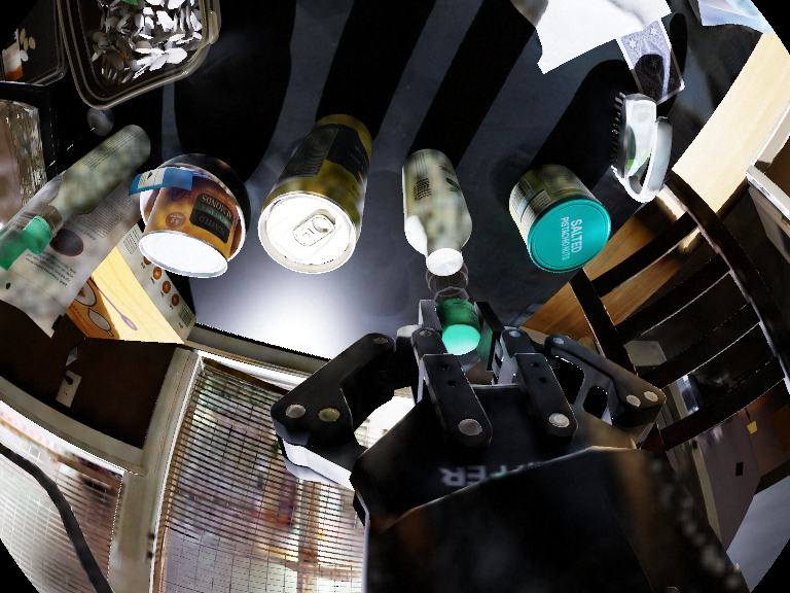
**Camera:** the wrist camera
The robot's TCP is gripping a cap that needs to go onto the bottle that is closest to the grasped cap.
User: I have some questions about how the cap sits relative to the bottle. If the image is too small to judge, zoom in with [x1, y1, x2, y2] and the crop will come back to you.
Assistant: [380, 270, 490, 380]
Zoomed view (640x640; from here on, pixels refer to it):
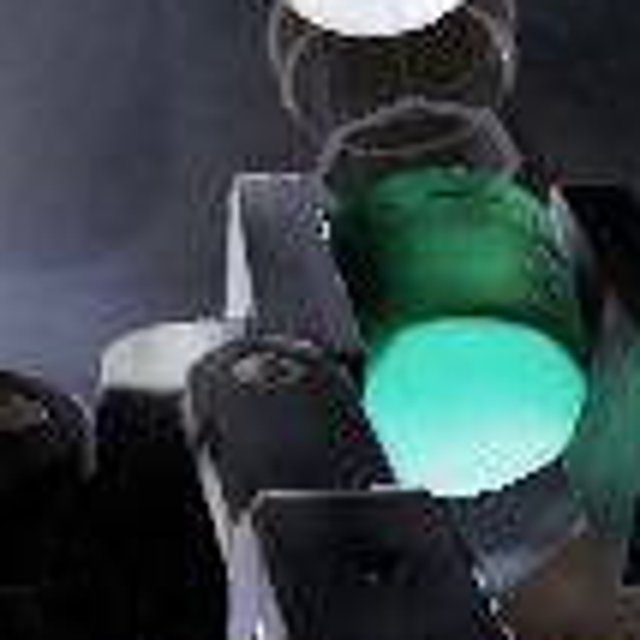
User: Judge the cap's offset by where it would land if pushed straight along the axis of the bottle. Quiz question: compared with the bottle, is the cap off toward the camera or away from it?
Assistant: Away from it
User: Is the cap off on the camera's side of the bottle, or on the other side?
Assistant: the other side
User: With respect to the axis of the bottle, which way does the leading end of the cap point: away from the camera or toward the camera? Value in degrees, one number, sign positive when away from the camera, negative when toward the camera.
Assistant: 8
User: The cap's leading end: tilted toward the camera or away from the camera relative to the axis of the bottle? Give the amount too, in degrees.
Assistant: Away, 8°
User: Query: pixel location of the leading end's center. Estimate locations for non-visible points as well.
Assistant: [430, 270]
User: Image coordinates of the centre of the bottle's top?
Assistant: [413, 171]
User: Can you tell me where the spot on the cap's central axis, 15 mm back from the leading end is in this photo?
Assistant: [450, 389]
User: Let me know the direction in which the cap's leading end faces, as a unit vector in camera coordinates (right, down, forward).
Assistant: [0.02, -0.64, 0.77]
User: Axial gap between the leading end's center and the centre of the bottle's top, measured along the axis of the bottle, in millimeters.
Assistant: 10.1 mm
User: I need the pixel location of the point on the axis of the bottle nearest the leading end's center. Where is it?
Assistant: [426, 254]
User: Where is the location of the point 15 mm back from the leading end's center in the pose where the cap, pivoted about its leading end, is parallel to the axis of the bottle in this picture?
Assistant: [450, 404]
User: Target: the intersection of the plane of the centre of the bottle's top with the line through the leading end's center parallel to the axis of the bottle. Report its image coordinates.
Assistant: [417, 188]
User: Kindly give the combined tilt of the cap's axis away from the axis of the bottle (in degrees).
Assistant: 8°
